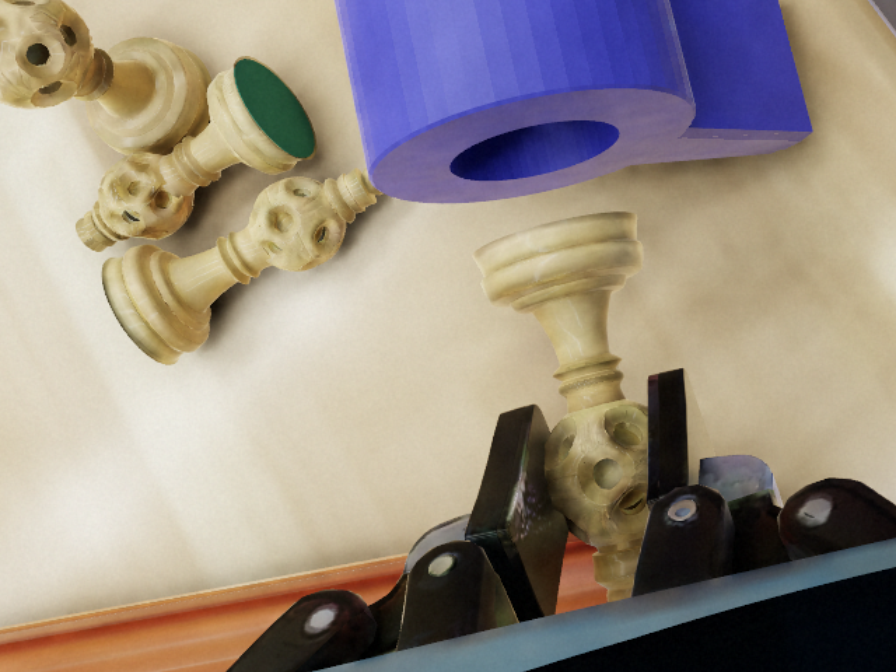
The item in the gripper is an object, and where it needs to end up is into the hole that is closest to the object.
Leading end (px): [555, 237]
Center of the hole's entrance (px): [535, 152]
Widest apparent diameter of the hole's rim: 173 px
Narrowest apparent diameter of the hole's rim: 49 px
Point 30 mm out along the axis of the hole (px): [569, 308]
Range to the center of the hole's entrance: 20.7 cm
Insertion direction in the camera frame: [-0.22, -0.96, 0.16]
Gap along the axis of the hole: 16 mm
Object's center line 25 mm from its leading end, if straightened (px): [584, 369]
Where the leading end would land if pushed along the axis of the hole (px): [536, 154]
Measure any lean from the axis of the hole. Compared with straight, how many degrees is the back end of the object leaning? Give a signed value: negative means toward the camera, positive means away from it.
+1.8°
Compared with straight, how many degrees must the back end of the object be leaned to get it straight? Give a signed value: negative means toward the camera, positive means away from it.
-1.8°
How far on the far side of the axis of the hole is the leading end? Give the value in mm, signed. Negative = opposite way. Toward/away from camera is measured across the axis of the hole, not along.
+2
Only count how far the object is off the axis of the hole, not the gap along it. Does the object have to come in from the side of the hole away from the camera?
Yes
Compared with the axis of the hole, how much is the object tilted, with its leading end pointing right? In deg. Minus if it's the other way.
-1.3
